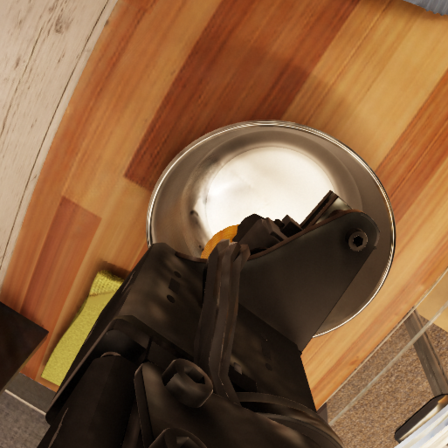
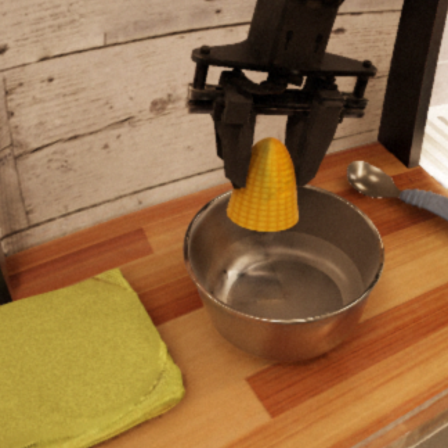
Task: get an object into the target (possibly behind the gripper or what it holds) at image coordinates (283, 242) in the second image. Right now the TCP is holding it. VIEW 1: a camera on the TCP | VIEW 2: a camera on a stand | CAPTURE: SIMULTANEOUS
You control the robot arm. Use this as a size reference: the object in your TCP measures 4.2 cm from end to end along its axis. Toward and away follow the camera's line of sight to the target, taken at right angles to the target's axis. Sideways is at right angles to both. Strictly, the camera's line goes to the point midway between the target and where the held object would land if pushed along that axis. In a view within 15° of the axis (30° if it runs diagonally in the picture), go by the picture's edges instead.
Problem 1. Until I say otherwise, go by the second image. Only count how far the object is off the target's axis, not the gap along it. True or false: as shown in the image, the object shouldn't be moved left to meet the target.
True
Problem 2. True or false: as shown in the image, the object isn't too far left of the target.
False
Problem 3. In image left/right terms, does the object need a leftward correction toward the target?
No
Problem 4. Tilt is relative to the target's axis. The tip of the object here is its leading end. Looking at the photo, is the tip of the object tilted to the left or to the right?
To the left.
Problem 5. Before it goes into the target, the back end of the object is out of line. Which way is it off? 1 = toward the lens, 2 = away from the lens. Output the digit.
2
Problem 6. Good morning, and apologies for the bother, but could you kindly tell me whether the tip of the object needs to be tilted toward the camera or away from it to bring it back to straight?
Away
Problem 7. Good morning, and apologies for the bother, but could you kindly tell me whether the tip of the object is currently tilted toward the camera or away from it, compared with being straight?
Toward
